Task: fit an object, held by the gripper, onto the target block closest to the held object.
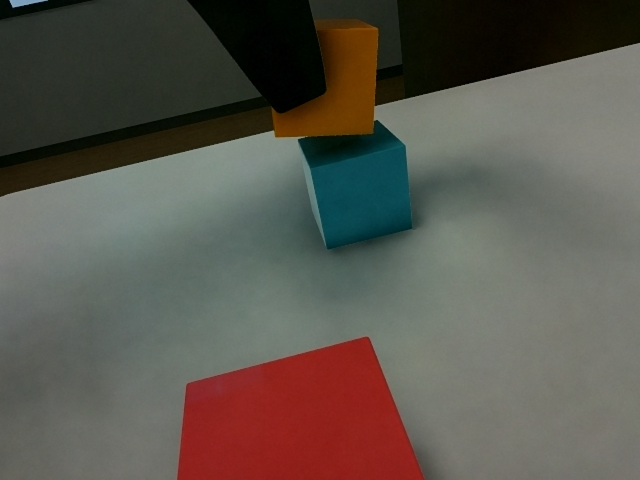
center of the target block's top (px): (347, 141)
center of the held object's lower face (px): (318, 122)
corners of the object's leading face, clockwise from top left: (271, 112), (355, 109), (373, 134), (274, 138)
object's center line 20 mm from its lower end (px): (318, 75)
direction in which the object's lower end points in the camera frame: [0.00, 0.87, 0.50]
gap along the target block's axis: 0.88 cm
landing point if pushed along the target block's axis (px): (322, 141)
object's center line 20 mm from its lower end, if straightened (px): (310, 76)

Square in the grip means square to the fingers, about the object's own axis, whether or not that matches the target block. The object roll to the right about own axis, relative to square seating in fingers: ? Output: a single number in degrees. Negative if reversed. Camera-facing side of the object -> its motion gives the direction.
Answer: 2.7

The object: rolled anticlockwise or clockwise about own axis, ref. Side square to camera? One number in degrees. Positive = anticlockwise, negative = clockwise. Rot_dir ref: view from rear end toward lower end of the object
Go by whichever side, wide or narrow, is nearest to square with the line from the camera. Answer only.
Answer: 6.6

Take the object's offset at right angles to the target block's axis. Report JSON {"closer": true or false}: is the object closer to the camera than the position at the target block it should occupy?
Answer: {"closer": false}

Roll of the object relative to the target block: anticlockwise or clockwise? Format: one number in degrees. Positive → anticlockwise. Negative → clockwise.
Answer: -3.3

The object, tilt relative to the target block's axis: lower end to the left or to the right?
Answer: left

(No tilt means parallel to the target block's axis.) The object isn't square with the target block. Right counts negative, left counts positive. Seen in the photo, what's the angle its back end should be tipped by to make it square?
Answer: 10.1°
